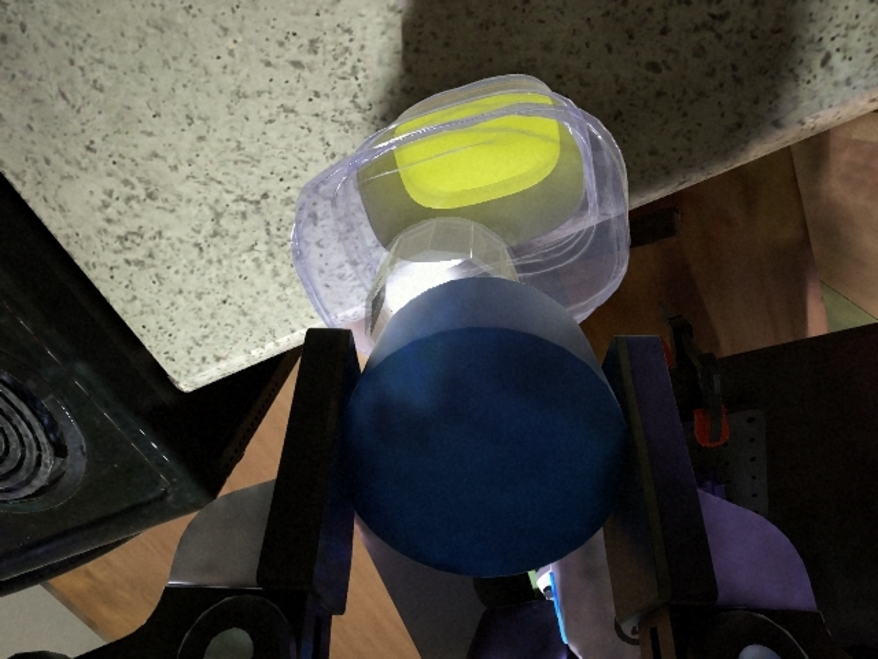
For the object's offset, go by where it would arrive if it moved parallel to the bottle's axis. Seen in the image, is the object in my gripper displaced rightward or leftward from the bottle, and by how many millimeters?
Rightward, 8.5 mm
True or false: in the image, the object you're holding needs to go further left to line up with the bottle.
True
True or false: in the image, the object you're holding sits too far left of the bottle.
False
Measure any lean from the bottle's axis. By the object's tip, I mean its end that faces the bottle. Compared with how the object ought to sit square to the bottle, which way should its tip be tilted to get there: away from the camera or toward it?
Toward it
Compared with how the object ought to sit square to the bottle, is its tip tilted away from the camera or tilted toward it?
Away from the camera
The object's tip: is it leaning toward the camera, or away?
away
